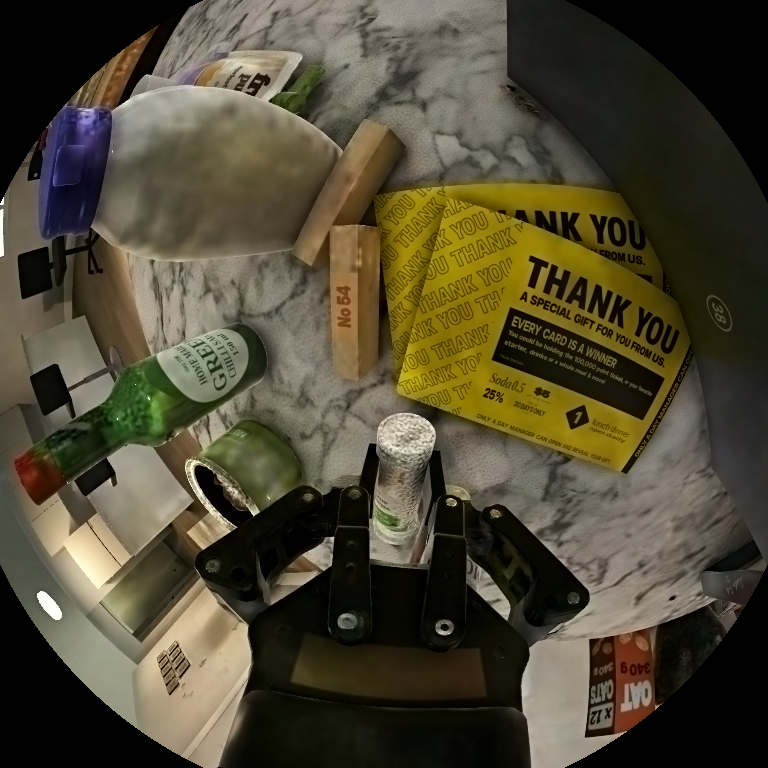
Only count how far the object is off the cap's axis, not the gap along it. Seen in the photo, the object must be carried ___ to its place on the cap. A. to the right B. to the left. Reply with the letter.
A

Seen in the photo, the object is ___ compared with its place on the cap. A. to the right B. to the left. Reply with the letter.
B

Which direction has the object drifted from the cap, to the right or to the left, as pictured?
It has drifted to the left.

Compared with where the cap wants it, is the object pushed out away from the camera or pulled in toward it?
Pulled in

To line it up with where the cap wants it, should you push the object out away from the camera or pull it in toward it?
Push out

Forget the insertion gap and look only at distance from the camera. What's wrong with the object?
Too close to the camera.

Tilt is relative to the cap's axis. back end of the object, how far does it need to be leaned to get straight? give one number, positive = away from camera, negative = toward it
+11°
